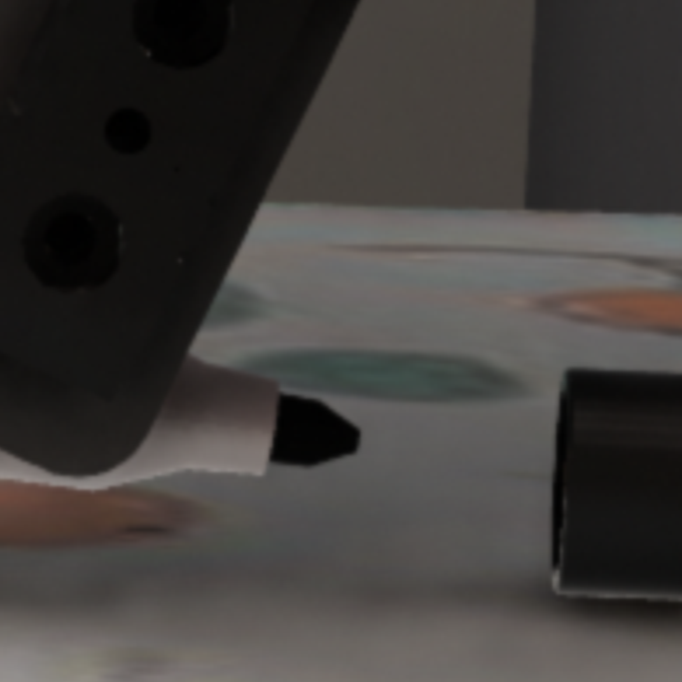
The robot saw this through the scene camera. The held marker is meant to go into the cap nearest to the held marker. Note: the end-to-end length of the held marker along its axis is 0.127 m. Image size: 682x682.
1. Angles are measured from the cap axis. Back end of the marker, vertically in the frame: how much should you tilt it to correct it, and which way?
7°, down
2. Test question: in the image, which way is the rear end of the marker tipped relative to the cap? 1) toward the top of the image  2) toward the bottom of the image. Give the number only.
1
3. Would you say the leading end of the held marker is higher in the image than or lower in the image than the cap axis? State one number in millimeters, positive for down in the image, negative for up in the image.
-2
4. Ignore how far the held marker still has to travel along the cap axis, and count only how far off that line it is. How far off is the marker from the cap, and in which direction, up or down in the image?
2 mm up
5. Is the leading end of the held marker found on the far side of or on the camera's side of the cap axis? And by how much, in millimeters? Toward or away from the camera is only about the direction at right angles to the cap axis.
Hard to tell from this view: probably between 6 mm to the camera's side and 10 mm to the far side. I'd look again from closer, or from another side.
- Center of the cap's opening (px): x=559, y=481
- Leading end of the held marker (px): x=357, y=441
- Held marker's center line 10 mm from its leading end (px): x=210, y=417
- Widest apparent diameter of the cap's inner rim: 192 px
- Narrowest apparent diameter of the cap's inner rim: 12 px
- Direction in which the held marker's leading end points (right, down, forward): [0.98, 0.16, 0.11]
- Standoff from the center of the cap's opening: 14 mm
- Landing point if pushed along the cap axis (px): x=563, y=449
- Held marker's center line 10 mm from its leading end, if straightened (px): x=208, y=434
